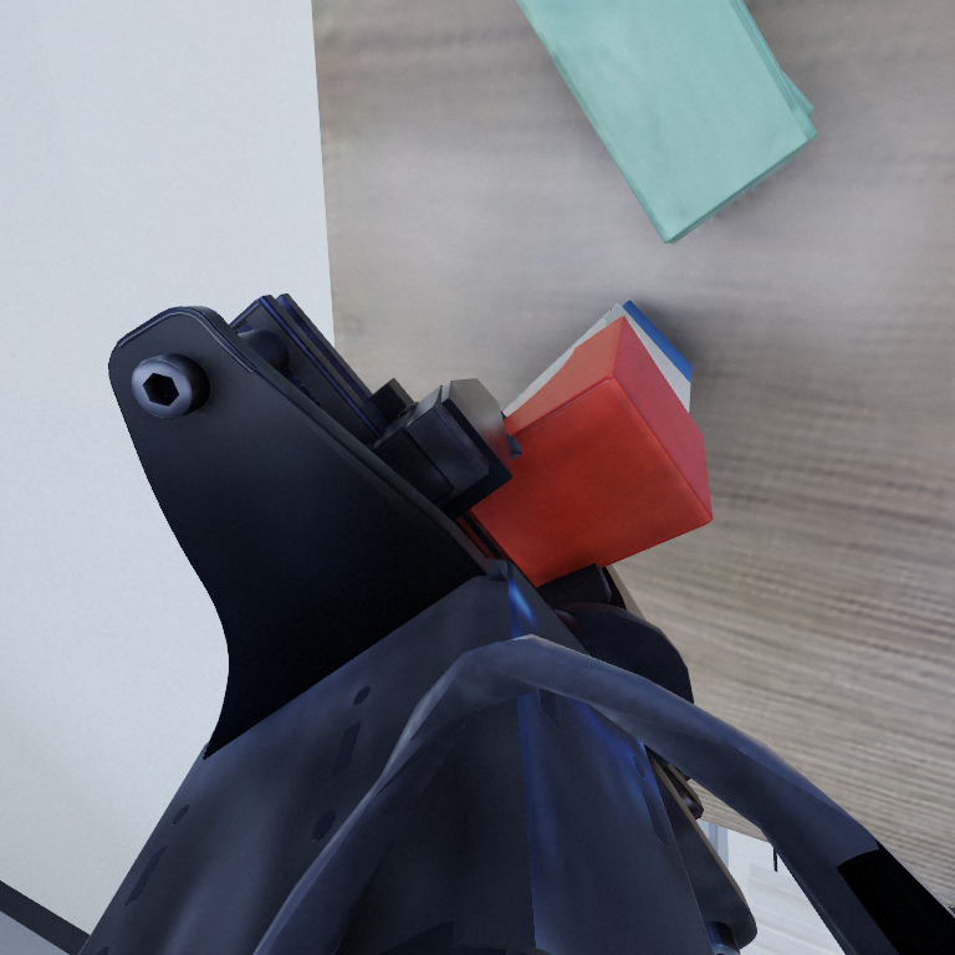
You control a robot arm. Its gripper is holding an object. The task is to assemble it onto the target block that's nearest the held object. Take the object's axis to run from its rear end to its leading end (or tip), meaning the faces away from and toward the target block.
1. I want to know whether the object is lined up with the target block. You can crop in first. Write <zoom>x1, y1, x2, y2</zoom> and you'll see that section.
<zoom>330, 80, 890, 640</zoom>
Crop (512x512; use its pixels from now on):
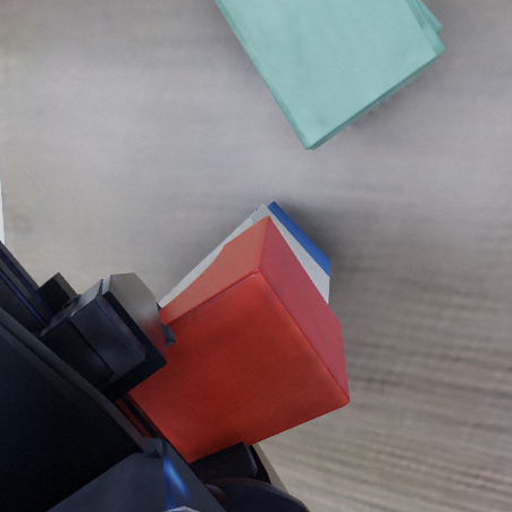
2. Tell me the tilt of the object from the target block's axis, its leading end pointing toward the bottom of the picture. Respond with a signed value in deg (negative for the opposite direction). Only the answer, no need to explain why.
-9.1
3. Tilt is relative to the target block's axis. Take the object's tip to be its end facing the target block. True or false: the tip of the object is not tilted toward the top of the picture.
False
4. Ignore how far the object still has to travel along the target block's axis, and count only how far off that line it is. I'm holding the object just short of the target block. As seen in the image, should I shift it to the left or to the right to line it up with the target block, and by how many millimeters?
To the left, 2.3 mm
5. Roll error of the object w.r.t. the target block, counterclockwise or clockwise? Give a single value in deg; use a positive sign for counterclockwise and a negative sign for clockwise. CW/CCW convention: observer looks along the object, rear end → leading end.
-8.7
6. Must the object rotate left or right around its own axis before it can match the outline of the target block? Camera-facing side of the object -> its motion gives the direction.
Left
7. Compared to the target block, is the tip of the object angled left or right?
Left.
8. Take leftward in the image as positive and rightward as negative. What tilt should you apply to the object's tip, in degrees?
-4.8°
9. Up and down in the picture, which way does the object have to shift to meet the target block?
Down
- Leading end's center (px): [192, 338]
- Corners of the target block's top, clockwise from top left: [95, 359], [248, 214], [331, 307], [162, 431]
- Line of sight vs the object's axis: 31.0°
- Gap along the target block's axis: 18.4 mm
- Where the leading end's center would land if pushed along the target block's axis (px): [210, 315]
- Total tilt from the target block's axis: 10.3°
